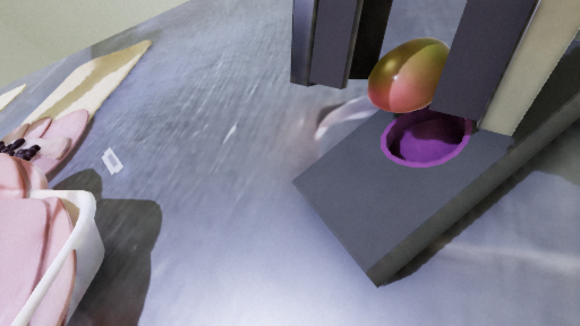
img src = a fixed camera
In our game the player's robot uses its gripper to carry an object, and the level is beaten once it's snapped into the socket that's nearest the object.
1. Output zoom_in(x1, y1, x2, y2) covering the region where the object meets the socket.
zoom_in(290, 0, 510, 220)
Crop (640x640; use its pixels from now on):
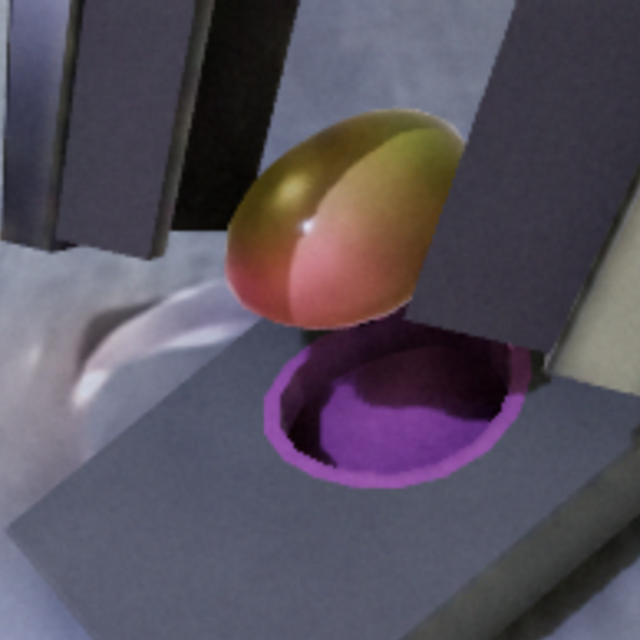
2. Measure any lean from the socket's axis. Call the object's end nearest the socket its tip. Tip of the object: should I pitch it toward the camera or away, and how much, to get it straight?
Toward, 4°
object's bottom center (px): (350, 245)
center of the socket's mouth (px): (391, 384)
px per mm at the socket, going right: 11.4
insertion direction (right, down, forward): [0.42, 0.55, 0.72]
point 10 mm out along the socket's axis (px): (386, 313)
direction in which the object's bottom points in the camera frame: [0.44, 0.50, 0.74]
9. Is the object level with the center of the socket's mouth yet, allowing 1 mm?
no
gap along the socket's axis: 18.0 mm
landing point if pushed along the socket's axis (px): (366, 382)
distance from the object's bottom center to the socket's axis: 2.3 mm
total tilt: 4°
